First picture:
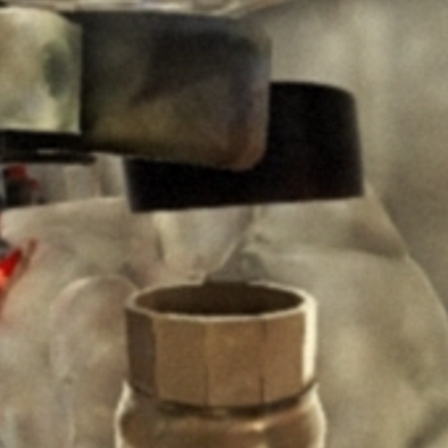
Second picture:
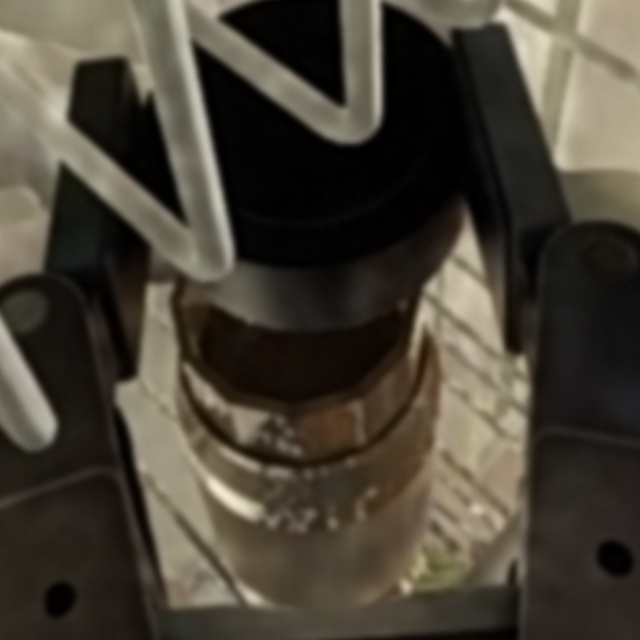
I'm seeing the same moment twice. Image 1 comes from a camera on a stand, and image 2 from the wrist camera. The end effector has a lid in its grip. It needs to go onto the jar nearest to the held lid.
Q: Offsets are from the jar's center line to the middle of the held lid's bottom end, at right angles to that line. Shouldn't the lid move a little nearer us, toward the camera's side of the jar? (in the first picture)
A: No
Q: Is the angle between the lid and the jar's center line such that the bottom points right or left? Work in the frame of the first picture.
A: right
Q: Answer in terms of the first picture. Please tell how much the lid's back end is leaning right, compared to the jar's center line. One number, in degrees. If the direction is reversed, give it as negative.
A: -4
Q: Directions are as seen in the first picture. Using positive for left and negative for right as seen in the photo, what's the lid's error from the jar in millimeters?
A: -5.7 mm
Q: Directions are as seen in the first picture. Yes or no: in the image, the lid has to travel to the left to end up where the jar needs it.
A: Yes
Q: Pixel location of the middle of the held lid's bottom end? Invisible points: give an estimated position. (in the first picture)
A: (246, 201)
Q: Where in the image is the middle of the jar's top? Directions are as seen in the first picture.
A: (219, 296)
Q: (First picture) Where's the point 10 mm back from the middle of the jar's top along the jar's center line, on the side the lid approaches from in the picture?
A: (218, 247)
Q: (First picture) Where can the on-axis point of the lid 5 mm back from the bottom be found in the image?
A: (243, 174)
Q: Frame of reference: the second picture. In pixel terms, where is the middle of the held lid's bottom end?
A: (312, 186)
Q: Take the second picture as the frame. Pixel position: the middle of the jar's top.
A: (293, 294)
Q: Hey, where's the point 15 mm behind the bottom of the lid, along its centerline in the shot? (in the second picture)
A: (304, 127)
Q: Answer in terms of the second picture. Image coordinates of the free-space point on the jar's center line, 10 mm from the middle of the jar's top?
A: (288, 259)
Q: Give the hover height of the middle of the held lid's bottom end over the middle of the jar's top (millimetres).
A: 19.3 mm
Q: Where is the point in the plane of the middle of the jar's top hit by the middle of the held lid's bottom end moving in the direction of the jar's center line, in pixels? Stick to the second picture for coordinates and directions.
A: (320, 258)
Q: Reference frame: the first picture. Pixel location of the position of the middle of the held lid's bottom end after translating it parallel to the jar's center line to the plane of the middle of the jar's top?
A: (248, 301)
